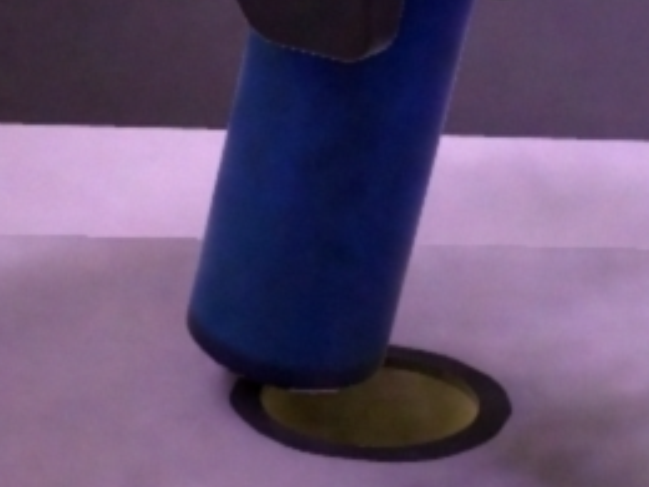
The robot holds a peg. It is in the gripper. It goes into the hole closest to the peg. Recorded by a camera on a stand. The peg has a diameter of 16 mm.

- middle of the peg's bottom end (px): x=285, y=339
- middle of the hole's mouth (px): x=370, y=400
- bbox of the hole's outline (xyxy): [261, 355, 478, 446]
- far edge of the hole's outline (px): x=371, y=355
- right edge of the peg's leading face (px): x=384, y=358
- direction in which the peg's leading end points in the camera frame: [-0.25, 0.84, 0.48]
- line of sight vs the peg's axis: 59 deg
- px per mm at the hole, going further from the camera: 5.3
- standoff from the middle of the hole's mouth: 2.9 mm
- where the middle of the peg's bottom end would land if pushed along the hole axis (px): x=283, y=373
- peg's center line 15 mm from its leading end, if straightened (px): x=293, y=162
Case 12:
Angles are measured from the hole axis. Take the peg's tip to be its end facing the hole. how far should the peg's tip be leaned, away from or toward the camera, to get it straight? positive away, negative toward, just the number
-7°
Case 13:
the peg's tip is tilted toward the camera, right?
no
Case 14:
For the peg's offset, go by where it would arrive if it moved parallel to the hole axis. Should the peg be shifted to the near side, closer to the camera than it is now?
Yes
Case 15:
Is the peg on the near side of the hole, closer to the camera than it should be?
No
